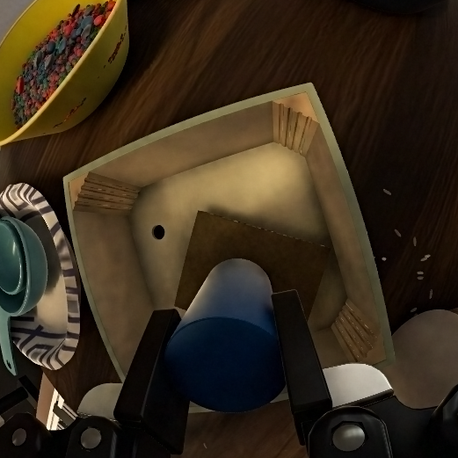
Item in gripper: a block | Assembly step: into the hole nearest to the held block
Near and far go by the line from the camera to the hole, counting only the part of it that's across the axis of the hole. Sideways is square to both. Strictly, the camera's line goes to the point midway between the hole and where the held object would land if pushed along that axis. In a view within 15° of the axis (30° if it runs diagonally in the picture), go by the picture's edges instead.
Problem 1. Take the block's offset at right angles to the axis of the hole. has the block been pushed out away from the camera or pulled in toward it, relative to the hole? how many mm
pulled in toward the camera, 6 mm

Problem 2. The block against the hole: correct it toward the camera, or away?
away

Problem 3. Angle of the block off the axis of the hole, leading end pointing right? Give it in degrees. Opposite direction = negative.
-7
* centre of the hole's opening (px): (243, 289)
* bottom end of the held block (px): (238, 290)
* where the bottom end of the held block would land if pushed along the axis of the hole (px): (244, 278)
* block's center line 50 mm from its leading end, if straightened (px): (210, 336)
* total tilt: 7 degrees
